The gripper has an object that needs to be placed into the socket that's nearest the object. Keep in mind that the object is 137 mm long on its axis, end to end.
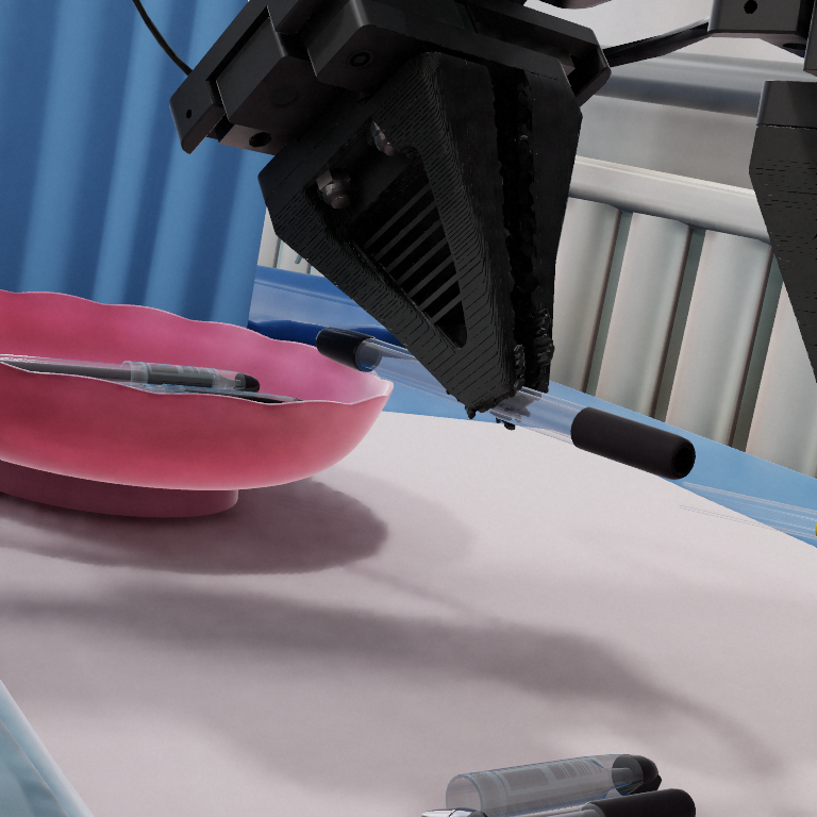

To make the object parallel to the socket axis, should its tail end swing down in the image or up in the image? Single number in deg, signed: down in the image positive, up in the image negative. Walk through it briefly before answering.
Leading end at (682, 495)
20 mm back along its center line: (769, 514)
If it were straight, that would be at (760, 527)
The difference has a component of 15.1 px up in the image
At about 5.01 px/mm, that's 15.1 / 5.01 = 3.0 mm
Its tail end leans asin(3.0 / 20) = 9° that way, so its leading end points down in the image
Final answer: 9
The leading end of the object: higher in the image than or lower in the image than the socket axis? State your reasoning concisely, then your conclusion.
Leading end at (682, 495), socket at (682, 460)
Gap along the axis ≈ 2.5 mm
Pushed straight in, it lands at (673, 491)
Its miss has a component of 32.0 px down in the image
Scale that way ≈ 4.78 px/mm
Offset = 32.0 / 4.78 = 6.7 mm
Final answer: Lower
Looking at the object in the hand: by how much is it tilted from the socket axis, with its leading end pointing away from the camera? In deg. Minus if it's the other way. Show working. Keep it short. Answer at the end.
Leading end at (682, 495)
20 mm back along its center line: (769, 514)
If it were straight, that would be at (760, 527)
The difference has a component of 5.8 px away from the camera
At about 2.72 px/mm, that's 5.8 / 2.72 = 2.1 mm
Its tail end leans asin(2.1 / 20) = 6° that way, so its leading end points toward the camera
Final answer: -6
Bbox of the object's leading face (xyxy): [675, 481, 689, 508]
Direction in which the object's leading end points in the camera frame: [-0.76, -0.16, 0.63]
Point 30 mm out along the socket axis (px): (801, 507)
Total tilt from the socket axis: 11°
